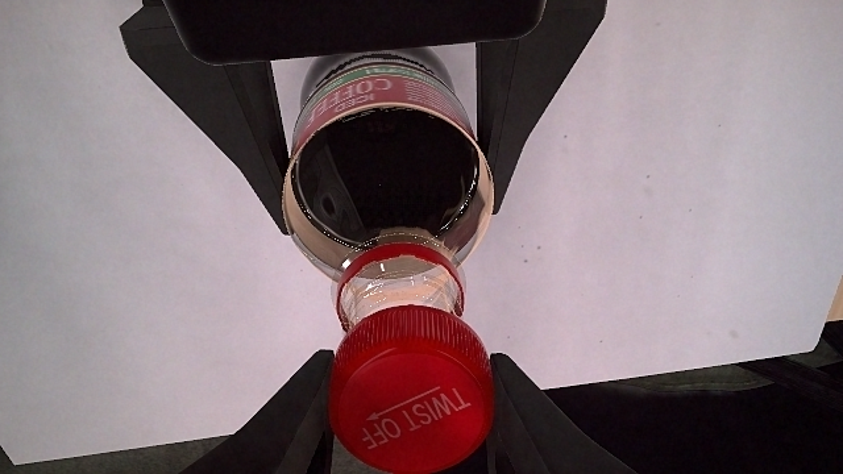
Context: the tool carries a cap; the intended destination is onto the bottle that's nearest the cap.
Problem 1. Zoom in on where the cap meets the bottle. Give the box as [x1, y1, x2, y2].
[220, 154, 540, 474]
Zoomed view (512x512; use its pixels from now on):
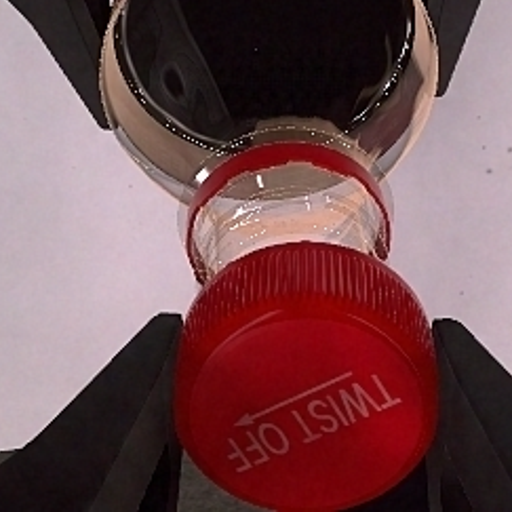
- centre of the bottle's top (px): (295, 296)
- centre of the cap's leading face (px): (306, 348)
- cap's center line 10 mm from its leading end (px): (306, 402)
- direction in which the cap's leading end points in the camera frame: [-0.01, -0.39, 0.92]
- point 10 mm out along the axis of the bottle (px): (301, 349)
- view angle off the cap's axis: 35.3°
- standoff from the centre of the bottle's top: 17 mm
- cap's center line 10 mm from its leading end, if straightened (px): (314, 413)
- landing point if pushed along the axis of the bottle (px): (295, 257)

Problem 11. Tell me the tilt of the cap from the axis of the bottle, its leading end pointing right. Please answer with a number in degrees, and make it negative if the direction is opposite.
4.3

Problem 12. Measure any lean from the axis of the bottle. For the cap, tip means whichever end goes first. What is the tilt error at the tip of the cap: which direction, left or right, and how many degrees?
Right, 4.3°

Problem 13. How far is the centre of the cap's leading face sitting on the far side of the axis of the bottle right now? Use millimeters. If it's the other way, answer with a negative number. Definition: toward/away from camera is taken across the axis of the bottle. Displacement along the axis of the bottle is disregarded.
-7

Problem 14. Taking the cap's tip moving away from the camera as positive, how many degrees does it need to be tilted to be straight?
-10.3°

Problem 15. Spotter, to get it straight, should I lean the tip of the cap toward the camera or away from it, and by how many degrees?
Toward the camera, 10.3°

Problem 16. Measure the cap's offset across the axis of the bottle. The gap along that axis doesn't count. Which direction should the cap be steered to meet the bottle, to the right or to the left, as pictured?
It should be steered to the left.

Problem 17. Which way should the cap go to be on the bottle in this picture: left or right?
left
